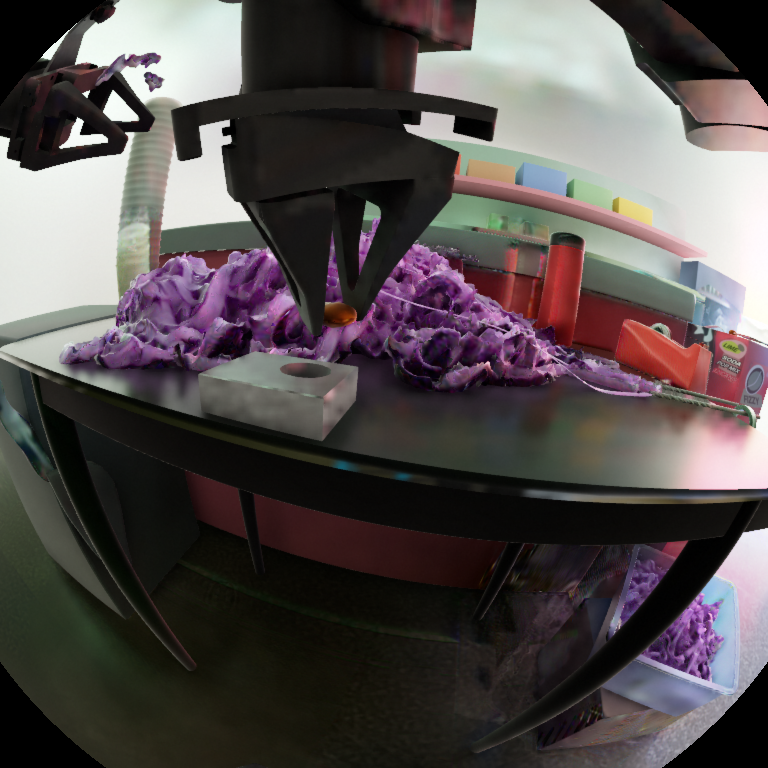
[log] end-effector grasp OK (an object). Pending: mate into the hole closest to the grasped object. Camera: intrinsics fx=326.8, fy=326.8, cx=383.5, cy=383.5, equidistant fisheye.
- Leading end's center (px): (332, 327)
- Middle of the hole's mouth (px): (305, 369)
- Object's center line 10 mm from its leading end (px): (334, 306)
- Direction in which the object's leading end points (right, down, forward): [-0.09, 0.93, 0.35]
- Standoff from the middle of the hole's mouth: 16.9 mm
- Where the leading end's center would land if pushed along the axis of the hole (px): (330, 362)
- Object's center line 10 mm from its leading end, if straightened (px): (334, 306)
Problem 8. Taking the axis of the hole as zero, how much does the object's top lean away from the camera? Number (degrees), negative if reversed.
-2
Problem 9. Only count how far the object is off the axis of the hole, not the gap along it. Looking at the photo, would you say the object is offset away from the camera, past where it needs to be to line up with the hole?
Yes
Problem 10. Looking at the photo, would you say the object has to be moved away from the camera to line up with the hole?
No
